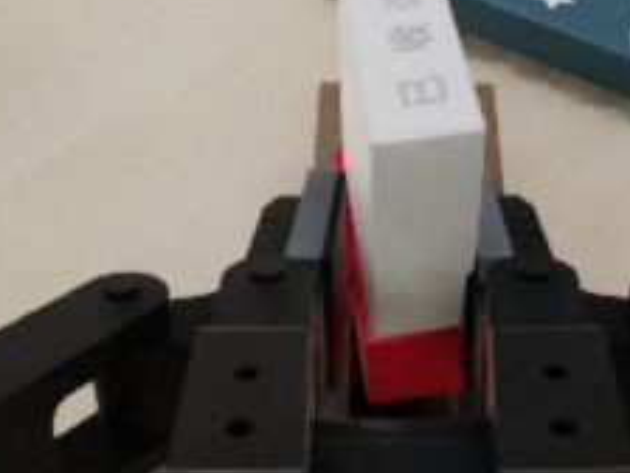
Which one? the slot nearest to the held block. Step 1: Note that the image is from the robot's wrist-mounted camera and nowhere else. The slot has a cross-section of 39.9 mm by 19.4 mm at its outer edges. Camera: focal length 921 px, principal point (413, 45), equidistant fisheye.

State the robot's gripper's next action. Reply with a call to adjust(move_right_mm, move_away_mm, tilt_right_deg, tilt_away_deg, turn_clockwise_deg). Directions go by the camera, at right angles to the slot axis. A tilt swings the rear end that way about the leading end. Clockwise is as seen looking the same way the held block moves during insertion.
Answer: adjust(-0.2, -0.1, 0, -1, 9)

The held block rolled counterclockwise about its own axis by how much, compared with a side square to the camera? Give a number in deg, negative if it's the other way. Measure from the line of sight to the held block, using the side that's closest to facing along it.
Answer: +10.0

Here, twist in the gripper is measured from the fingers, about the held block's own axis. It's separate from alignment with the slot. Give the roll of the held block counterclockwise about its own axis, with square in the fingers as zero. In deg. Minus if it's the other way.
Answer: +9.1
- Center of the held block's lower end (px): (401, 301)
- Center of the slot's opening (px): (400, 319)
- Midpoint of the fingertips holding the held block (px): (399, 236)
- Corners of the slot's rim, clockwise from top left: (350, 229), (448, 230), (457, 417), (344, 418)
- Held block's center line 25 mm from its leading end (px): (402, 222)
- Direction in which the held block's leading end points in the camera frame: [-0.02, 0.72, 0.69]
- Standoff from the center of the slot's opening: 6.3 mm
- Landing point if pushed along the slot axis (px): (401, 318)
